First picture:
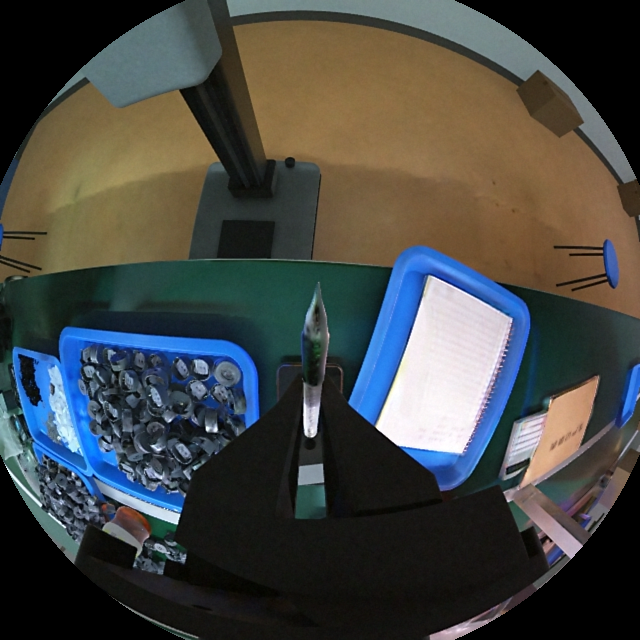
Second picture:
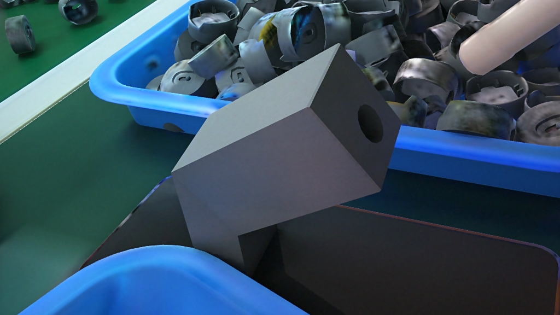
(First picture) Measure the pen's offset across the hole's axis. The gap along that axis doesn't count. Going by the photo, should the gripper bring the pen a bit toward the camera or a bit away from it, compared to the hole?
A bit away from the camera, 4.8 mm.
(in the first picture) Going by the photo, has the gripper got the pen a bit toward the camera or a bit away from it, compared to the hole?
A bit toward the camera, 4.8 mm.
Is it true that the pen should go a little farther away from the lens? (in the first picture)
Yes
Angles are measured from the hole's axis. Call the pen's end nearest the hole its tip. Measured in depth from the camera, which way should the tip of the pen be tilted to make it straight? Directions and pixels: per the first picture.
Toward the camera
